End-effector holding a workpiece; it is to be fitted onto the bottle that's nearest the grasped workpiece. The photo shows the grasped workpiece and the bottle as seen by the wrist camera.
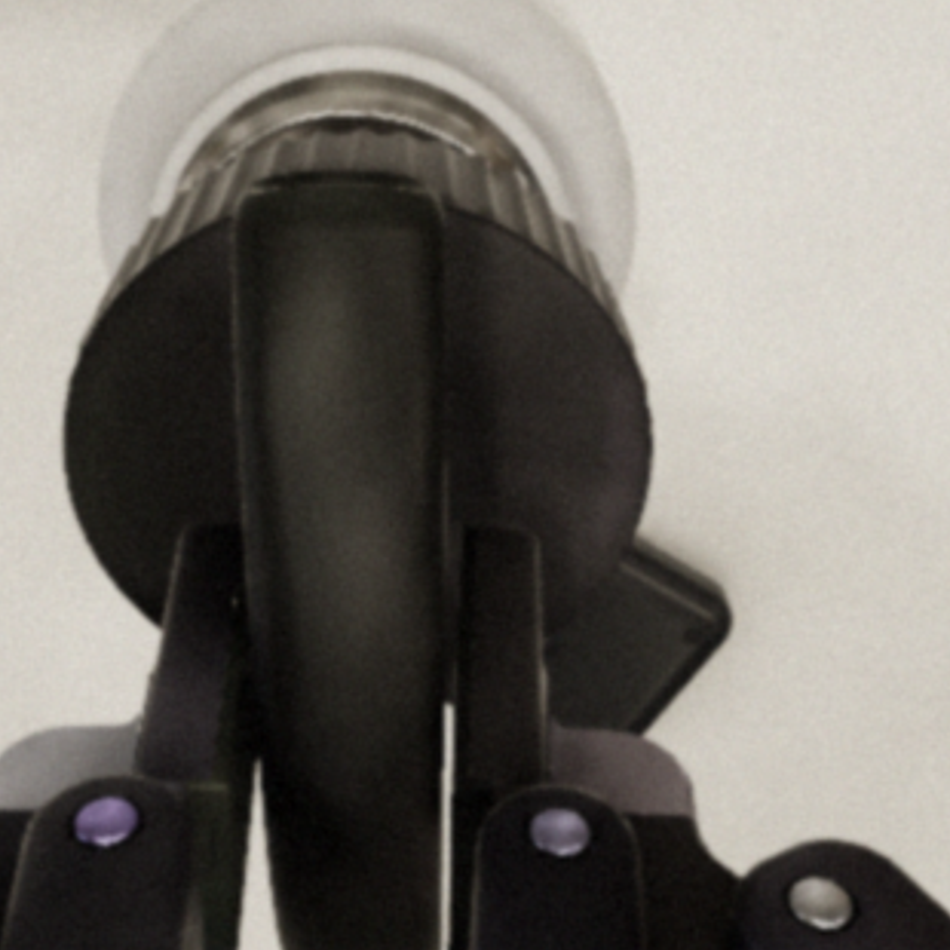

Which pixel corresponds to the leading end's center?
(365, 381)

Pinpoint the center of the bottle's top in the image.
(355, 303)

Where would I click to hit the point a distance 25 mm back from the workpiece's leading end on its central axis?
(360, 484)

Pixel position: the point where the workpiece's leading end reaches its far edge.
(334, 592)

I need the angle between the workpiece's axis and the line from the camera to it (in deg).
28 deg

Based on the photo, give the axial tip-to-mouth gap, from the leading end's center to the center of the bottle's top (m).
0.0268 m

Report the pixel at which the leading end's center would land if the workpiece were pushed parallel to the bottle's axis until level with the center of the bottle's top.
(374, 307)

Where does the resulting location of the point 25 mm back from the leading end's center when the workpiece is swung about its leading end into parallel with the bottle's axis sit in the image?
(354, 470)

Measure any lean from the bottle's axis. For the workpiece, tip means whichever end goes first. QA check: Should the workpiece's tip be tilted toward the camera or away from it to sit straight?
The tip should be tilted 4° away from the camera.

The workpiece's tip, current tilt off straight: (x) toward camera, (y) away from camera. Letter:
x

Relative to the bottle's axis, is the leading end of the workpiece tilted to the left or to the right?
left

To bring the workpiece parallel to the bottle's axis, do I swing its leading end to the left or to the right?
right
